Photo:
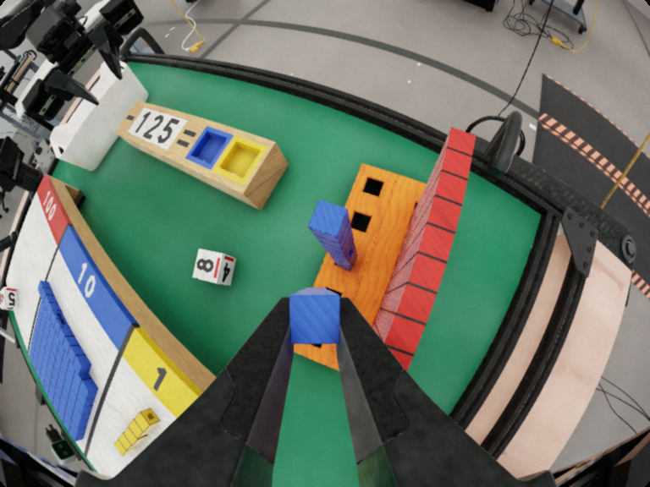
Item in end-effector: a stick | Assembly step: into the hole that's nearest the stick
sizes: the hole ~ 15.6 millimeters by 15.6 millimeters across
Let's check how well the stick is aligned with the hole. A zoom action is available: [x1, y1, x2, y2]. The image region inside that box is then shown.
[260, 250, 360, 350]
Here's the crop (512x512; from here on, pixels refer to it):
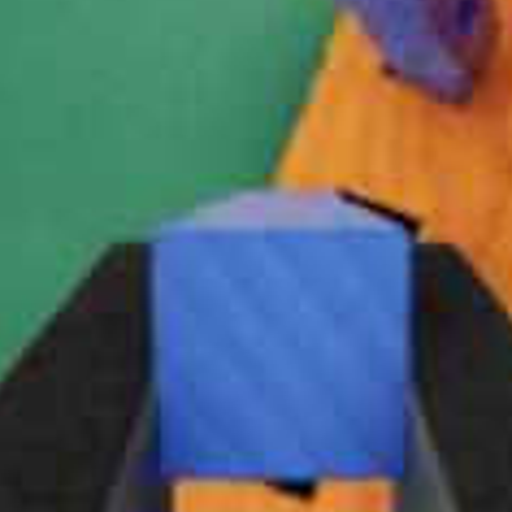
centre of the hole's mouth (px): (363, 247)
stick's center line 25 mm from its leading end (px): (285, 245)
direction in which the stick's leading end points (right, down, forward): [-0.03, 0.14, 0.99]

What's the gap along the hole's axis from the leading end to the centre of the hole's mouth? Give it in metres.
Unclear when looking along the axis: about 0.0190 to 0.0430 m. A side view would help.
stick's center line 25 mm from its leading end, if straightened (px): (252, 231)
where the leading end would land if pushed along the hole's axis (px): (309, 239)

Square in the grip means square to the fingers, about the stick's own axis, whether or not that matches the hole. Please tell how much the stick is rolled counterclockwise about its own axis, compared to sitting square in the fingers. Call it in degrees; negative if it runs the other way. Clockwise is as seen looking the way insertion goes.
+1

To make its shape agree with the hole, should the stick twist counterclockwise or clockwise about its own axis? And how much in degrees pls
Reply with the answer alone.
clockwise, 22 degrees

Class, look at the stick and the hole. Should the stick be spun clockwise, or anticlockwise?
clockwise

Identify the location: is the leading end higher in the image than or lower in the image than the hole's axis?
higher

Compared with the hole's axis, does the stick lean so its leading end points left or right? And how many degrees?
left, 10 degrees

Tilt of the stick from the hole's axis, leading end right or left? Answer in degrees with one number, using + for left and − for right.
+10

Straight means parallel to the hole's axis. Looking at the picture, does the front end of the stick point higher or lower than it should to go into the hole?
higher

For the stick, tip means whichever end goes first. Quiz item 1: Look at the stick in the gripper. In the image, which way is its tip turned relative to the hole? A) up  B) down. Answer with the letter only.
A
